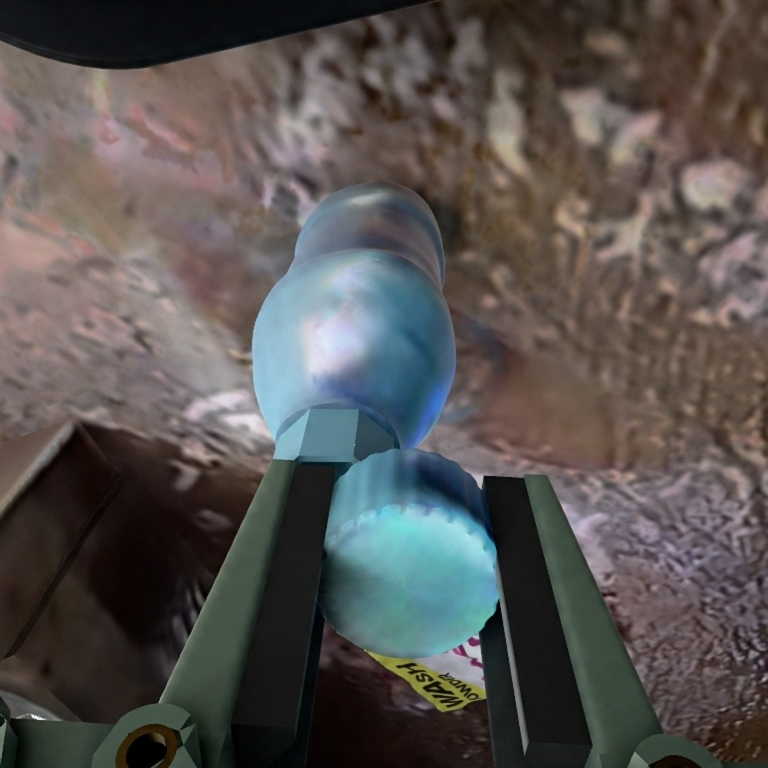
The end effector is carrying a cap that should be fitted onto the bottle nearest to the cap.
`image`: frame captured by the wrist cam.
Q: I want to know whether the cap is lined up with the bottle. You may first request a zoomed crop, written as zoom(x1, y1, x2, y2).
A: zoom(200, 338, 630, 768)
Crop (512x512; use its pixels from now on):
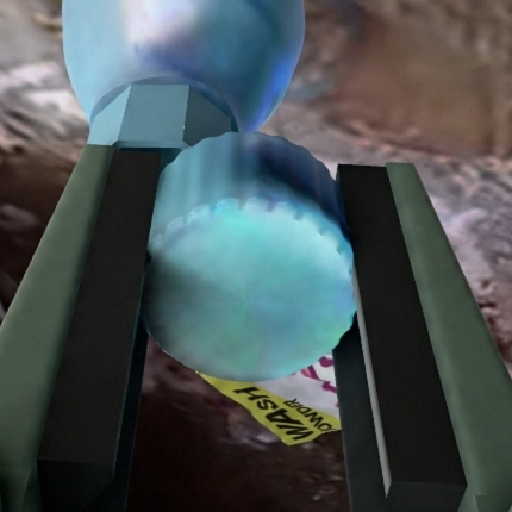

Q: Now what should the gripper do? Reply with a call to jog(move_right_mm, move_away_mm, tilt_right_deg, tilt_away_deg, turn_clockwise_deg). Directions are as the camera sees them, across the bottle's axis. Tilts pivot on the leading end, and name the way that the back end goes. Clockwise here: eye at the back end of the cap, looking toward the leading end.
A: jog(-15.0, 1.7, 0, 10, 0)
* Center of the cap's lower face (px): (245, 217)
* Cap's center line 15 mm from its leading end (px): (247, 278)
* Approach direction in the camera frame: [0.03, -0.51, 0.86]
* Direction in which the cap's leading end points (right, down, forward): [0.02, -0.36, 0.93]
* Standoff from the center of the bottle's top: 4.4 mm
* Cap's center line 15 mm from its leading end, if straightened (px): (245, 291)
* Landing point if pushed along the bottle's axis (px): (245, 199)
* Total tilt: 10°
